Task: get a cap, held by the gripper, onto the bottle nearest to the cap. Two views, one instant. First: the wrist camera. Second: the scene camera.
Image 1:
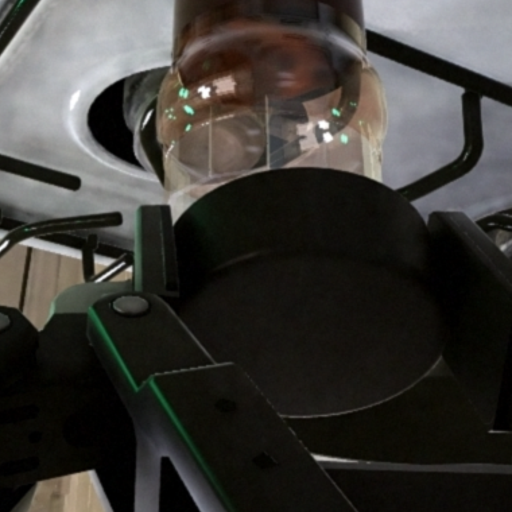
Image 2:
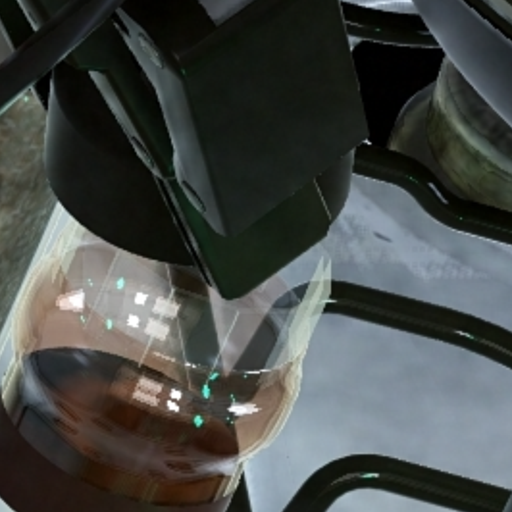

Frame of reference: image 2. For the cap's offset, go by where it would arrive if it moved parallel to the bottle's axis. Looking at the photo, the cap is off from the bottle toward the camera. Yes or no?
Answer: Yes
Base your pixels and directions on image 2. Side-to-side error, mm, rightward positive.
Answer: -6.1 mm
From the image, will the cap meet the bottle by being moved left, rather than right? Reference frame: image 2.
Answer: No
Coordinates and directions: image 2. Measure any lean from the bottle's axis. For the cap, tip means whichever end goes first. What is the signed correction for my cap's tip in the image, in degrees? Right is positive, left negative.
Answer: -13.2°
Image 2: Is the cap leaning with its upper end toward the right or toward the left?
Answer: Its upper end is leaning toward the left.
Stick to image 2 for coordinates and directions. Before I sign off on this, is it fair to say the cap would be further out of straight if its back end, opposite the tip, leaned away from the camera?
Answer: No
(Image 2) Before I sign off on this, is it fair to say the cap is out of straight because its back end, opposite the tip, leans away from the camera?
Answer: No
